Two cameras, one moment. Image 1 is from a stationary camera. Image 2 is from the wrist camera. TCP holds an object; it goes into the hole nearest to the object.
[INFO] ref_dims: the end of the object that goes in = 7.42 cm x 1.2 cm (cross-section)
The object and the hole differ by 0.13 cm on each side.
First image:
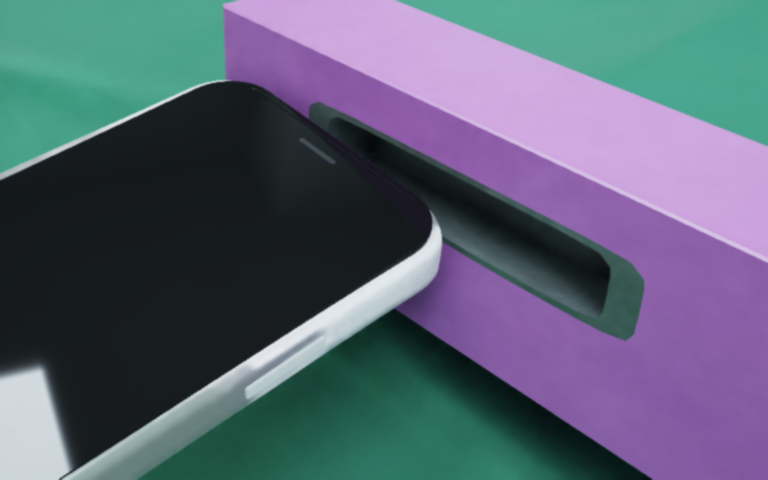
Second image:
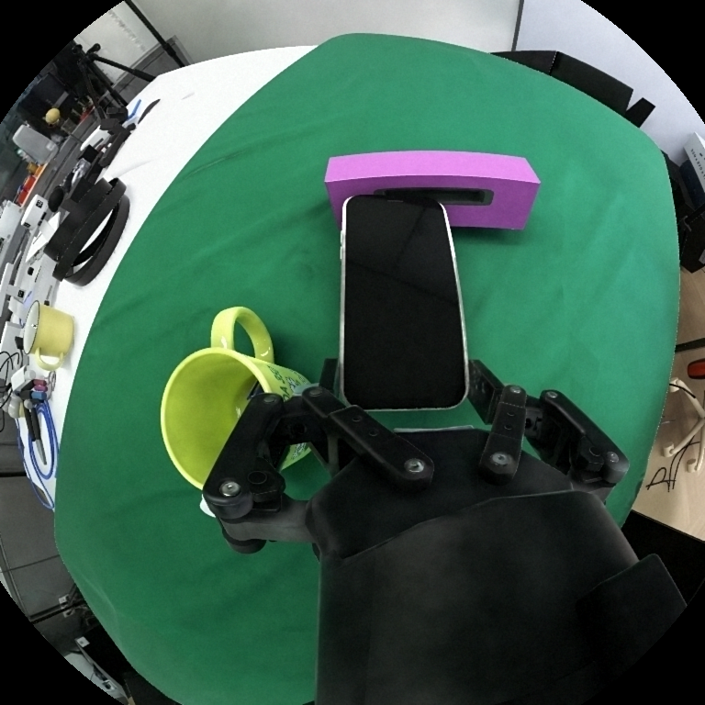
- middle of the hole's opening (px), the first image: [451, 208]
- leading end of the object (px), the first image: [344, 158]
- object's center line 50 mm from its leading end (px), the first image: [147, 265]
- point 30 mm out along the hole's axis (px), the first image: [335, 258]
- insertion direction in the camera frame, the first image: [0.74, -0.32, 0.59]
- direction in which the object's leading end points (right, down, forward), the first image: [0.73, -0.45, 0.52]
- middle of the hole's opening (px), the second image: [434, 196]
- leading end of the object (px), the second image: [393, 199]
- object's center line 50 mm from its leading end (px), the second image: [398, 254]
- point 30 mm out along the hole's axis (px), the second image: [440, 222]
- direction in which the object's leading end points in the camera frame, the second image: [0.01, -0.97, 0.23]
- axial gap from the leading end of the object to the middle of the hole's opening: 2 mm
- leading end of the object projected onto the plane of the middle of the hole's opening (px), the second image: [393, 197]
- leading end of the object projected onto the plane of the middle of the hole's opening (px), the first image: [350, 156]
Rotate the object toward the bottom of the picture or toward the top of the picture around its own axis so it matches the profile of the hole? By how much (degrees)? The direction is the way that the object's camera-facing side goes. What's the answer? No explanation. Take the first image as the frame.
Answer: up, 8.9°
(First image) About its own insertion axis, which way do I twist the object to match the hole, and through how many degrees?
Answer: Counterclockwise, through 8.9 degrees.
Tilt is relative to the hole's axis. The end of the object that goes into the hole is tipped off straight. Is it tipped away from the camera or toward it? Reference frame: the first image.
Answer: toward
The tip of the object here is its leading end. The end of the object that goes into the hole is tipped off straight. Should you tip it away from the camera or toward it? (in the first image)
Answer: away
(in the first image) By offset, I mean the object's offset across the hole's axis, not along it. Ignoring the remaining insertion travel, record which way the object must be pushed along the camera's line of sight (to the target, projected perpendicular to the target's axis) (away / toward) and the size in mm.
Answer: Toward, 25 mm
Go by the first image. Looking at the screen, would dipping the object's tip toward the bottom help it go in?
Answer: Yes
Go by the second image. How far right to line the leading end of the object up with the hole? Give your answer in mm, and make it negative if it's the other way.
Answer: 31
